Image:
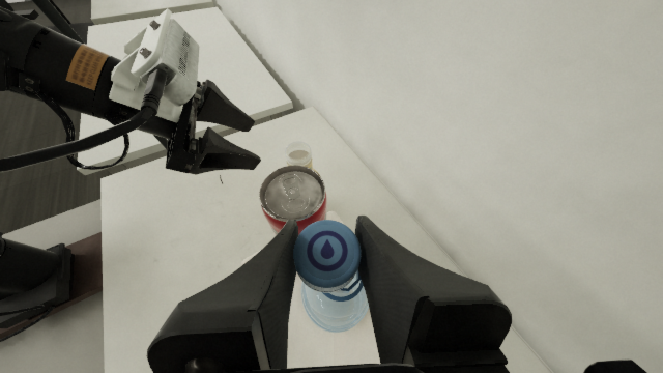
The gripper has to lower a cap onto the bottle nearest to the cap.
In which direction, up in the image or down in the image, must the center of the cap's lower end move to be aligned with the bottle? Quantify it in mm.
Up, 1.5 mm
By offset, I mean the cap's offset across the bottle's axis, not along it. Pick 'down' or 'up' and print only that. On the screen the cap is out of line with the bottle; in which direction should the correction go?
up
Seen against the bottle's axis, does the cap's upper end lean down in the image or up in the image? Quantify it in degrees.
Down, 1°
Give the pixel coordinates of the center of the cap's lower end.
[327, 258]
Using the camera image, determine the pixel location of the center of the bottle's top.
[341, 269]
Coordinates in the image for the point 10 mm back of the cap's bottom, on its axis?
[327, 252]
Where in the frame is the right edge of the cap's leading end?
[358, 258]
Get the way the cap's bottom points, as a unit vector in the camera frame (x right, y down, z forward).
[-0.03, 0.55, 0.83]
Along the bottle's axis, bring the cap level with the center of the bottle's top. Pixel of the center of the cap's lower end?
[326, 271]
